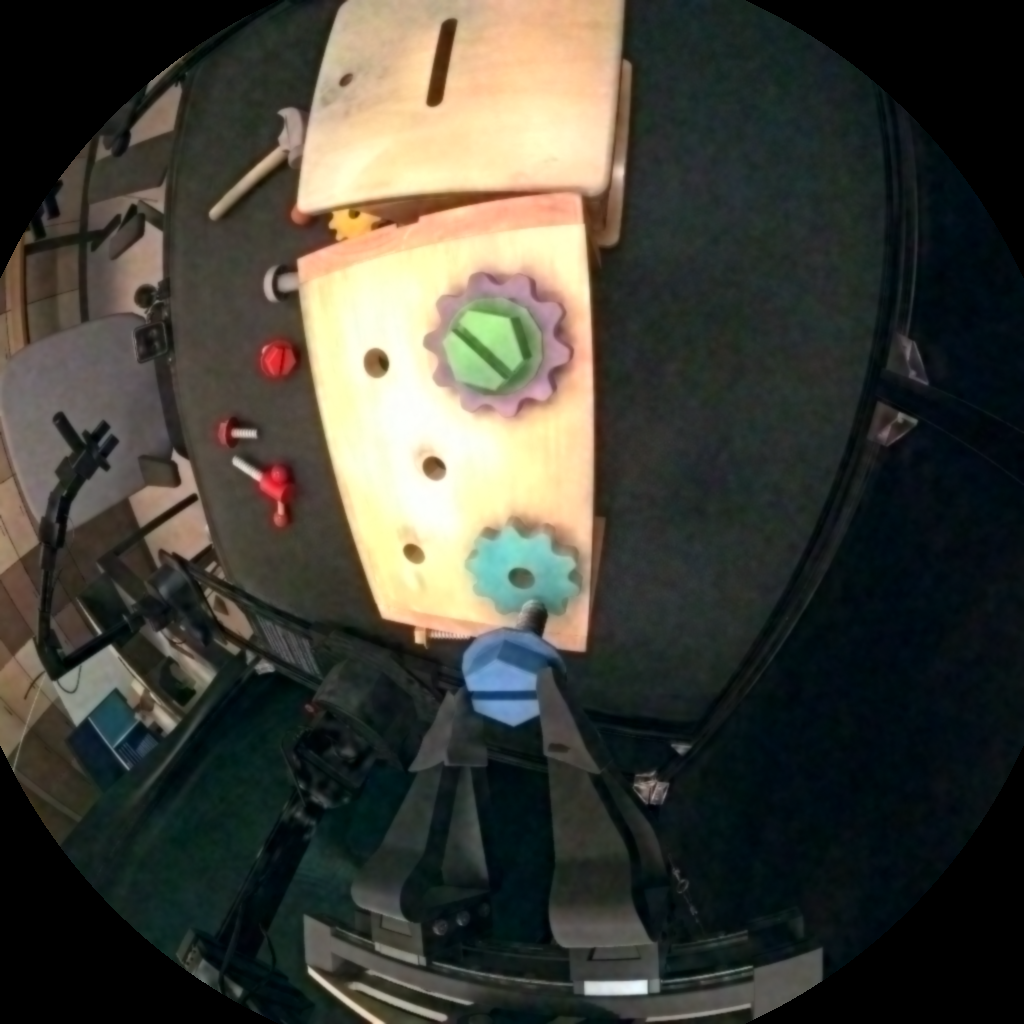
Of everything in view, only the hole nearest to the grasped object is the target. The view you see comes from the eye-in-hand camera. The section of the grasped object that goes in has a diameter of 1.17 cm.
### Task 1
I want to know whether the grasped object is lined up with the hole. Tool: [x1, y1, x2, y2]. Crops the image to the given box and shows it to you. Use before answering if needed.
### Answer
[440, 540, 600, 700]
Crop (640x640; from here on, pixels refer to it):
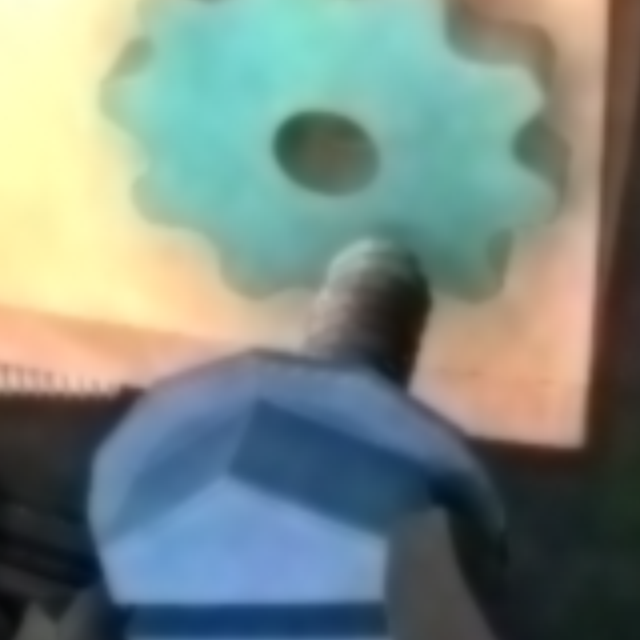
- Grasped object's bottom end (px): [377, 279]
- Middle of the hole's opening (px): [325, 155]
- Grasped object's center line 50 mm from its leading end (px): [280, 554]
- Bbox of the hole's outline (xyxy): [273, 111, 379, 196]
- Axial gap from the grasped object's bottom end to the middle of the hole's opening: 9.1 mm
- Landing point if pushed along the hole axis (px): [395, 225]
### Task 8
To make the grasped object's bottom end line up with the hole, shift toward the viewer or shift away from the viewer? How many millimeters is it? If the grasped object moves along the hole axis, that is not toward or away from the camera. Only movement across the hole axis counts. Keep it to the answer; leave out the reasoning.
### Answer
Toward, 6.5 mm
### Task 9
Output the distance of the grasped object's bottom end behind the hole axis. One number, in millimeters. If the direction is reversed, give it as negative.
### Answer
6.5
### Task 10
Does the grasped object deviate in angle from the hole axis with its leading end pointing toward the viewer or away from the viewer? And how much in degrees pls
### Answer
Away, 17 degrees
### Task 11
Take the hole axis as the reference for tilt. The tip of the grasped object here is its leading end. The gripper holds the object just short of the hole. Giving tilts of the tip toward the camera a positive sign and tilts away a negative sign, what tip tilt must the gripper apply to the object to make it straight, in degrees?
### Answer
+17°
